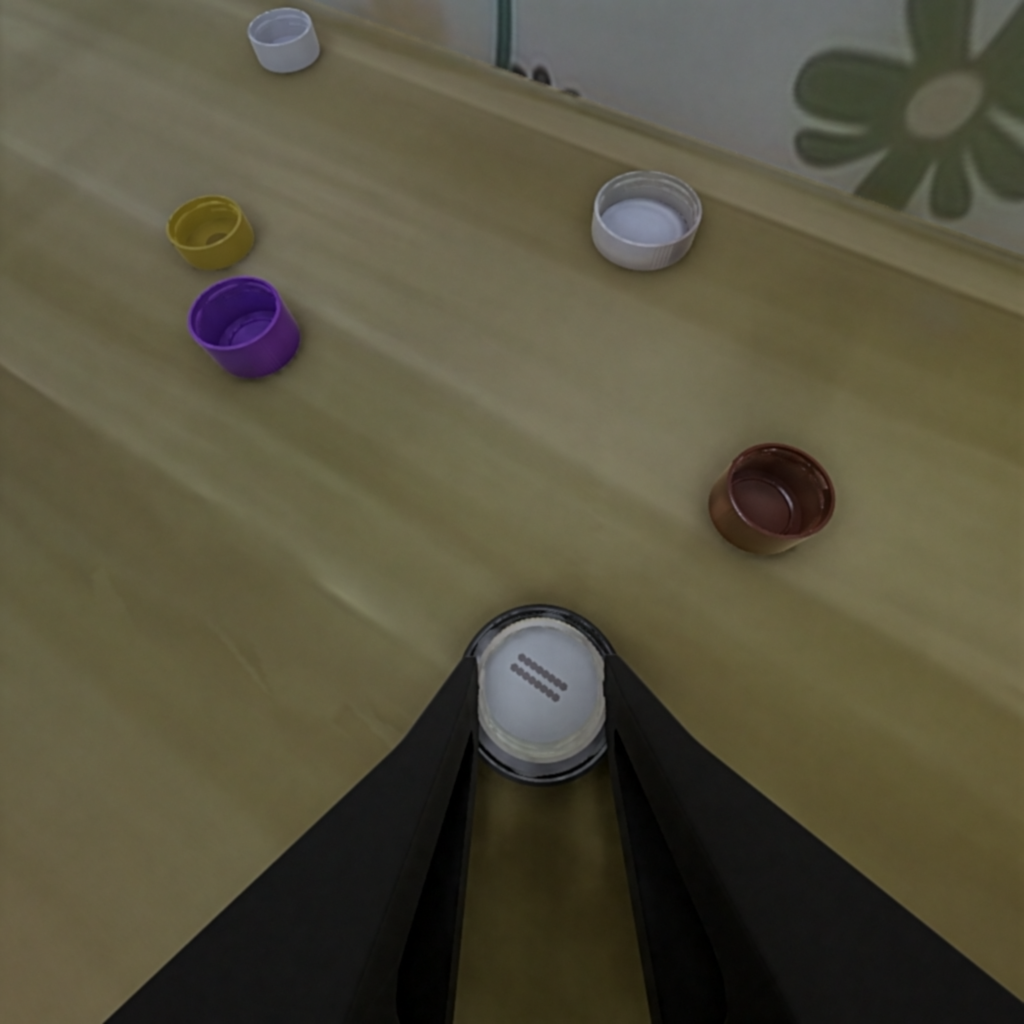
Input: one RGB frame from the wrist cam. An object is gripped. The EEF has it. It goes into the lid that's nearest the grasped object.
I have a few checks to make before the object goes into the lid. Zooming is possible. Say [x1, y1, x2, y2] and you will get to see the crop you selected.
[410, 520, 710, 820]
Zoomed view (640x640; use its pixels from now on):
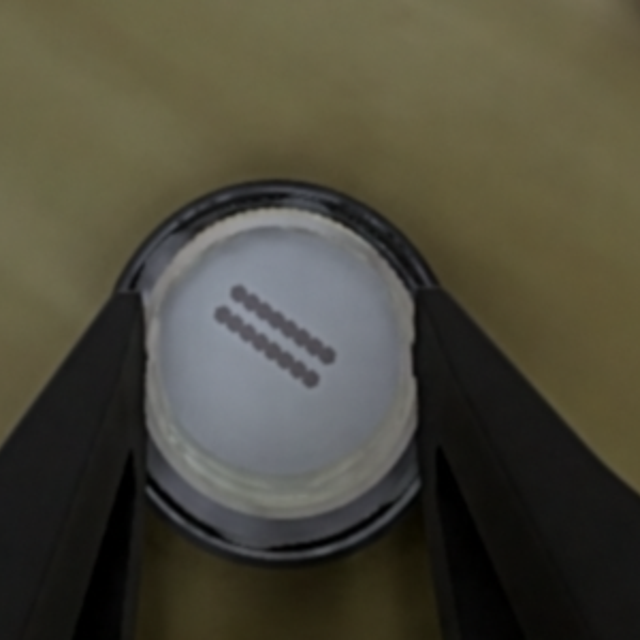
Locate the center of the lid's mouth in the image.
(278, 362)
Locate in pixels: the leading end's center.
(277, 342)
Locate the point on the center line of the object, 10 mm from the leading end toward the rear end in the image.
(279, 361)
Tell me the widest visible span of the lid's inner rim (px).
371 px
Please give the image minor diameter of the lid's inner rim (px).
347 px
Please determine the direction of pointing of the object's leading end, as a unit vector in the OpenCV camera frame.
[0.04, 0.14, 0.99]
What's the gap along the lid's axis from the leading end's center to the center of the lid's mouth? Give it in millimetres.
Can't tell exactly from nearly end-on: roughly 0 to 13 mm. A look from the side would settle it.
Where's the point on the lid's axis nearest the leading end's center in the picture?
(279, 362)
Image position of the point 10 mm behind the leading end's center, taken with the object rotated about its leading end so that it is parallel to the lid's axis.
(280, 340)
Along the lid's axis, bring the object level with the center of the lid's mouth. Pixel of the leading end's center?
(276, 343)
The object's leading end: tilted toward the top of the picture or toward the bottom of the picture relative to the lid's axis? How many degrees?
up, 12°
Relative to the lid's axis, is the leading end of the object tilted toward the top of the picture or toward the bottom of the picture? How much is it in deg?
up, 12°
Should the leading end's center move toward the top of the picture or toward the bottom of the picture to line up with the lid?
down
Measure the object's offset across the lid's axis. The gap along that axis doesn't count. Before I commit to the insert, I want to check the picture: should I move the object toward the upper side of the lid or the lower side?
Move it toward the lower side in the picture.
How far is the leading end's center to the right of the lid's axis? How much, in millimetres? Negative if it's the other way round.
-0.1
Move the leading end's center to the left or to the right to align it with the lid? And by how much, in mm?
right, 0.1 mm
